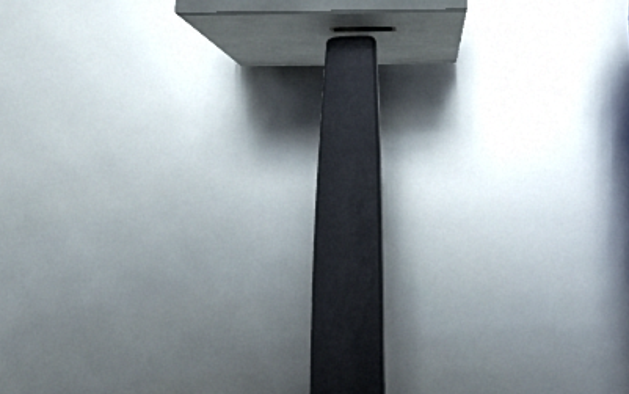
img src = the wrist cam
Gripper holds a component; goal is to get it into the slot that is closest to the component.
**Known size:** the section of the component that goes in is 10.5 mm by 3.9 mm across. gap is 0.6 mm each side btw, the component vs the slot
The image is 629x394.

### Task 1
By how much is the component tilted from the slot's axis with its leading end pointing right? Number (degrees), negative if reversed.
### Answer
0
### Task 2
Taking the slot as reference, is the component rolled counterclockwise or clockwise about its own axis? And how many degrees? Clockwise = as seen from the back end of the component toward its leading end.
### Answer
5° counterclockwise
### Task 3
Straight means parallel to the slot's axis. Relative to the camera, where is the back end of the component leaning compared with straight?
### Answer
Toward the camera
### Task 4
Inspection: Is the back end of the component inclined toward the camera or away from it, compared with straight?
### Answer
The back end is inclined 4° toward the camera.
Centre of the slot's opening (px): [363, 29]
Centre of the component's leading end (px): [351, 36]
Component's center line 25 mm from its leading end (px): [349, 166]
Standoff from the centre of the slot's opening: 1.4 mm
